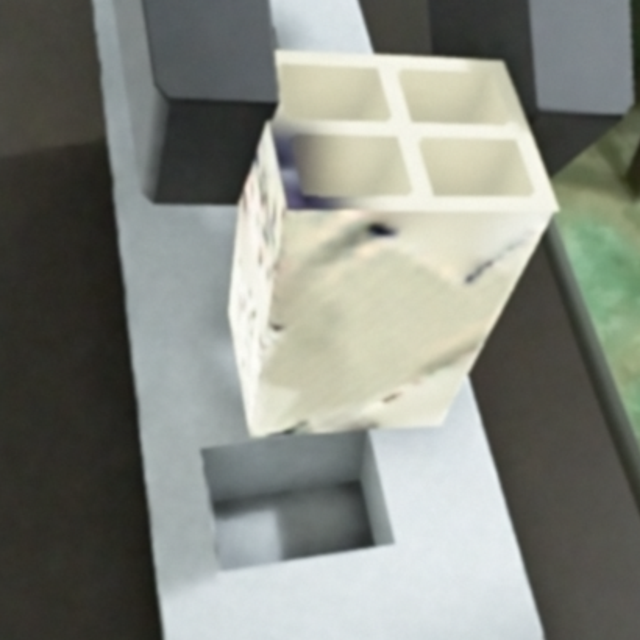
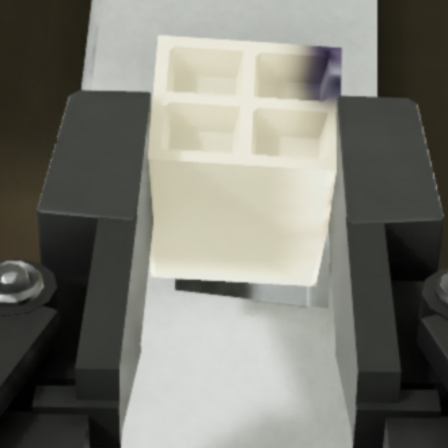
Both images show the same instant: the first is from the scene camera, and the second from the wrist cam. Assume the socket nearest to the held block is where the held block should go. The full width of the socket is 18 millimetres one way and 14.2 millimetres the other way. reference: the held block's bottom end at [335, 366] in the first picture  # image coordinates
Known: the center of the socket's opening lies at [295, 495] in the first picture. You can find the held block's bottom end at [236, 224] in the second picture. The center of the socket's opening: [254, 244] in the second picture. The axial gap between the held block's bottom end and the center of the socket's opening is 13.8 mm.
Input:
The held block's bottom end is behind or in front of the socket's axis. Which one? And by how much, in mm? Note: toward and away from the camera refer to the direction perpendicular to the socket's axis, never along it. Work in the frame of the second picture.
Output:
6.2 mm in front
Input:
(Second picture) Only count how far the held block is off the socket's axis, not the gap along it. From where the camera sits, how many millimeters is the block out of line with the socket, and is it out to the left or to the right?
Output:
2.8 mm, to the left
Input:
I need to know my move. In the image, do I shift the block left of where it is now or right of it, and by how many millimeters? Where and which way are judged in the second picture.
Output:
Right of it, 2.8 mm
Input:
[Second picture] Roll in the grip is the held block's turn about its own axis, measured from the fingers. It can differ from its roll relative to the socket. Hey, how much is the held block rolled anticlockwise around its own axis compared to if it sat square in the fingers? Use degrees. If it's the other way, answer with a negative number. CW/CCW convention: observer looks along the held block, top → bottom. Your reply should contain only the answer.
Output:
-1
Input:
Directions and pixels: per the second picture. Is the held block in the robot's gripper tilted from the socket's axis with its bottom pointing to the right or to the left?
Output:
right
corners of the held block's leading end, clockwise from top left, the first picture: [228, 308], [410, 303], [443, 424], [250, 436]
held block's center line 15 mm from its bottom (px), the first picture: [372, 238]
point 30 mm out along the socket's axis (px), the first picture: [293, 289]
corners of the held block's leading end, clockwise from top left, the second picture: [159, 164], [318, 174], [316, 286], [150, 276]
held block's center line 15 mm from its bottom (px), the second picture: [243, 151]
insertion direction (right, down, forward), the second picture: [-0.23, 0.46, 0.86]
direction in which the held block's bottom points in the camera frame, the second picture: [-0.09, 0.49, 0.87]
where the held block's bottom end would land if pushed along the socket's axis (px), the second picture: [214, 278]
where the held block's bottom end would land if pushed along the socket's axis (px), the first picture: [330, 447]
